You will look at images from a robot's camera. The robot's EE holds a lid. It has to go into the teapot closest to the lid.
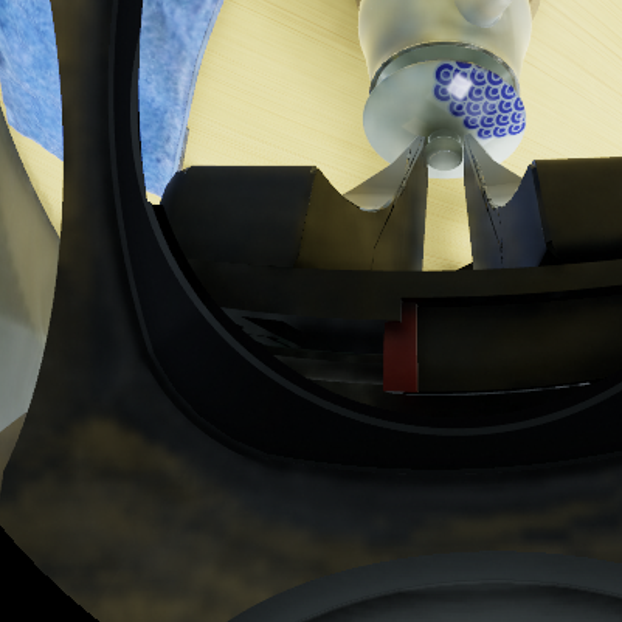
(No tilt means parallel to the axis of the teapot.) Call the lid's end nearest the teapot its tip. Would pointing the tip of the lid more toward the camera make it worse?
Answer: No
